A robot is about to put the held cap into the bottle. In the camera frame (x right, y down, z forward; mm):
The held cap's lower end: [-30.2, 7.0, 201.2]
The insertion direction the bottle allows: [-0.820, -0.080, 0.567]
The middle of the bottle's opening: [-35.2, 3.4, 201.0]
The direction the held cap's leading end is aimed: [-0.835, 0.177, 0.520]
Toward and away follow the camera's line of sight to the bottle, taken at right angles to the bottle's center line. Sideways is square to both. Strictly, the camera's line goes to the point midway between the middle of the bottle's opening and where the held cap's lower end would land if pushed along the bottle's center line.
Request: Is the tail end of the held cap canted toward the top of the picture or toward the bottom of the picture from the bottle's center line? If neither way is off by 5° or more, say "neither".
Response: up
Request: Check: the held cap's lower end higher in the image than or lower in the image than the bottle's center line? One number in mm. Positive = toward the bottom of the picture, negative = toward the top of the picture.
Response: +2.9
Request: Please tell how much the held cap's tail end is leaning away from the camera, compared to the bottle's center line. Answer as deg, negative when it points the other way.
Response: +1
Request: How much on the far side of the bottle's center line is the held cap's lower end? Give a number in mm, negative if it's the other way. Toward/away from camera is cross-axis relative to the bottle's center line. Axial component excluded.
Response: +3.3
